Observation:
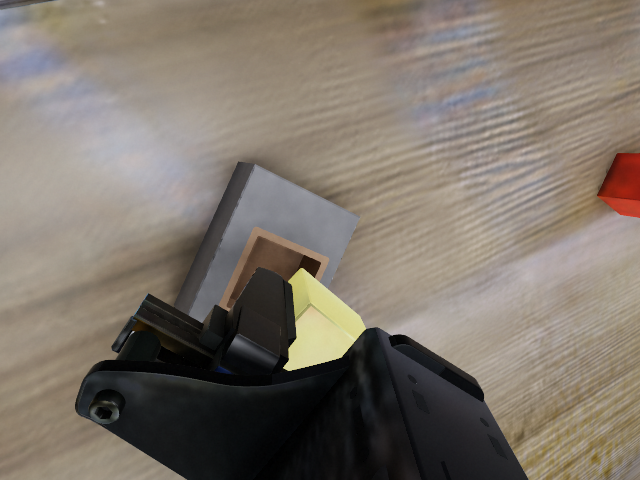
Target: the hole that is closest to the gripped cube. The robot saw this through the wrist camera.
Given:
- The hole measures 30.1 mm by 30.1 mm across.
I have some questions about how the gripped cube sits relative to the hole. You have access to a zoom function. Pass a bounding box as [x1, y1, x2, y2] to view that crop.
[170, 190, 400, 420]
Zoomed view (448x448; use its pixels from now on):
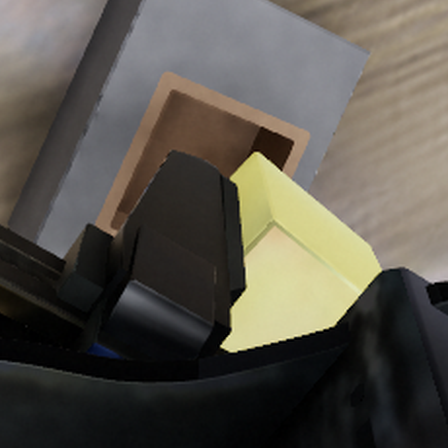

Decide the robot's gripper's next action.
Swing the gripped cube's rear end 17 deg right and 3 deg up in the image, pivoting on its leading end. Twist it 15 deg counterclockwise, as seen from its rear end. Move the gripped cube 0.1 cm left and 0.6 cm up in the image. Then push it straight in.

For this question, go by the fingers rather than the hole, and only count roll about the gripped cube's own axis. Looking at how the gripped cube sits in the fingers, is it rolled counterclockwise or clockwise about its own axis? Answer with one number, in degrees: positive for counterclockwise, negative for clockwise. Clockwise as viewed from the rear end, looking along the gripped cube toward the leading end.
-8
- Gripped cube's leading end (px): (260, 256)
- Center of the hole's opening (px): (205, 182)
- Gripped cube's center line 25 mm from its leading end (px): (274, 325)
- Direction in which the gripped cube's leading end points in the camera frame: [-0.12, -0.26, 0.96]
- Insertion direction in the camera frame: [-0.41, -0.19, 0.89]
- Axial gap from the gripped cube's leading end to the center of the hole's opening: 2.7 cm
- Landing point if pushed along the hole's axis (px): (210, 210)
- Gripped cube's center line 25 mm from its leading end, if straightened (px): (322, 311)
